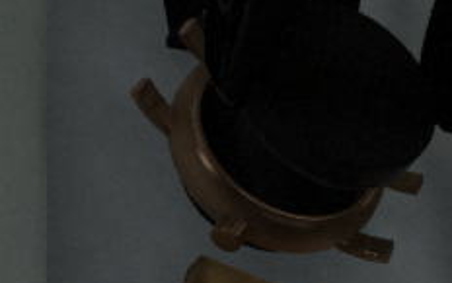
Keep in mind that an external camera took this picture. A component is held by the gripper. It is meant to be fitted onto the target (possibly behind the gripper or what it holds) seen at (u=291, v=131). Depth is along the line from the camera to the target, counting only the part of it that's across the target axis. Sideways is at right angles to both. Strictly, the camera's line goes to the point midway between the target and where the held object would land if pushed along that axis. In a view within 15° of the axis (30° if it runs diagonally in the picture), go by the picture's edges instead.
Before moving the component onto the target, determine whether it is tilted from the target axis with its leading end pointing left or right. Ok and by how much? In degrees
right, 1 degree

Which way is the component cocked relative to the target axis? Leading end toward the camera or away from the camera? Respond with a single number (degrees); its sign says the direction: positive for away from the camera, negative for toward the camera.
0

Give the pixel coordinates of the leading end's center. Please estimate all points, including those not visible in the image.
(328, 105)

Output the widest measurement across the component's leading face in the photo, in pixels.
200 px

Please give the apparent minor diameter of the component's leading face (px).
137 px

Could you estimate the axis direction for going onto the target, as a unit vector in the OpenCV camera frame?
[-0.42, 0.46, 0.78]

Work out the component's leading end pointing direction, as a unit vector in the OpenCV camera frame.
[-0.41, 0.47, 0.78]

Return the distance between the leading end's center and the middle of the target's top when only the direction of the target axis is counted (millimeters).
10.0 mm

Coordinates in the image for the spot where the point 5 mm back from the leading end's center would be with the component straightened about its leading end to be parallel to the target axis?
(341, 87)

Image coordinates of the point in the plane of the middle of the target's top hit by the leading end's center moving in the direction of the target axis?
(303, 137)
